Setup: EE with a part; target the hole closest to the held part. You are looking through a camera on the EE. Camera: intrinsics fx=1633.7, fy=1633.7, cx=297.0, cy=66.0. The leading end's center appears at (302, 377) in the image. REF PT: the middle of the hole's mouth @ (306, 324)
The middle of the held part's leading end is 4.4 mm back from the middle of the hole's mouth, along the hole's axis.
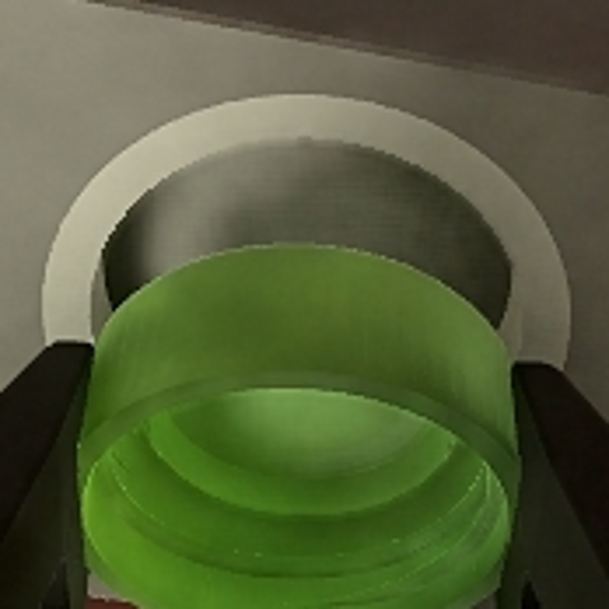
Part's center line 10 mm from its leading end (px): (298, 491)
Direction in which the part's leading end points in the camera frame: [0.02, -0.62, 0.78]
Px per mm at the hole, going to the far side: 11.4
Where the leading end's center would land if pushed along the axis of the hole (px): (302, 343)
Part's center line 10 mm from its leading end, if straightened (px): (299, 464)

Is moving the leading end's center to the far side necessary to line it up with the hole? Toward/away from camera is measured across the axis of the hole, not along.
No

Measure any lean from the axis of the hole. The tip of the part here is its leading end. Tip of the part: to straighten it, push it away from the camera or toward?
Away

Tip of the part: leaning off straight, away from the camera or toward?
Toward

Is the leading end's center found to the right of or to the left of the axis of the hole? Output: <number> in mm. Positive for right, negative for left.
-0.2
